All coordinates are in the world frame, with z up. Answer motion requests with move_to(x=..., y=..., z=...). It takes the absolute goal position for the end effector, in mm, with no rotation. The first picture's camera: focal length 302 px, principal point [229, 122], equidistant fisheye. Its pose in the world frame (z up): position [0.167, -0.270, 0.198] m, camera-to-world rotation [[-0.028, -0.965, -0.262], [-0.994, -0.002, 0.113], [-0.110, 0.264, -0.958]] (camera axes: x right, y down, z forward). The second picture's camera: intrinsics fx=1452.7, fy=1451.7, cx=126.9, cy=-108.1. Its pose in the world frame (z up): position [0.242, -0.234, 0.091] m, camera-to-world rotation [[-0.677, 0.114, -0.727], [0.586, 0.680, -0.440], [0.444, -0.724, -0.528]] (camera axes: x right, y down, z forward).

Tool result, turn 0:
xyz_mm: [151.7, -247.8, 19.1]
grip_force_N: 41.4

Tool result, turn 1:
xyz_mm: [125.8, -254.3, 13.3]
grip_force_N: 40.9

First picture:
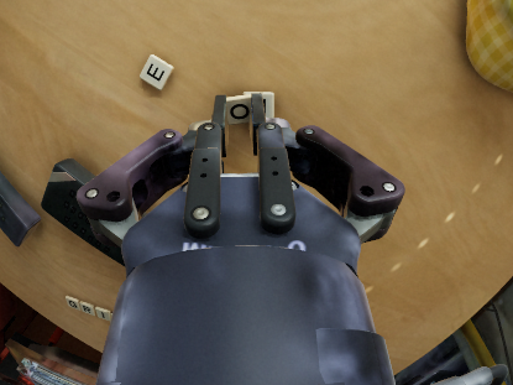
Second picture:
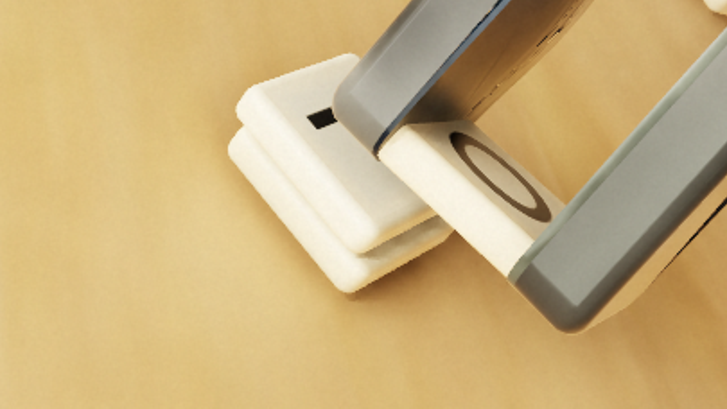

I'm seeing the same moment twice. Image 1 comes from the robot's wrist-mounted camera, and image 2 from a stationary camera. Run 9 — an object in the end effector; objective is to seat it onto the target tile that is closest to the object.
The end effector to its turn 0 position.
move_to(x=151.7, y=-247.8, z=19.1)

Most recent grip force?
40.9 N

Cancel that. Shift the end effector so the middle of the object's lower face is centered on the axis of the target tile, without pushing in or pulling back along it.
move_to(x=125.6, y=-266.7, z=13.3)
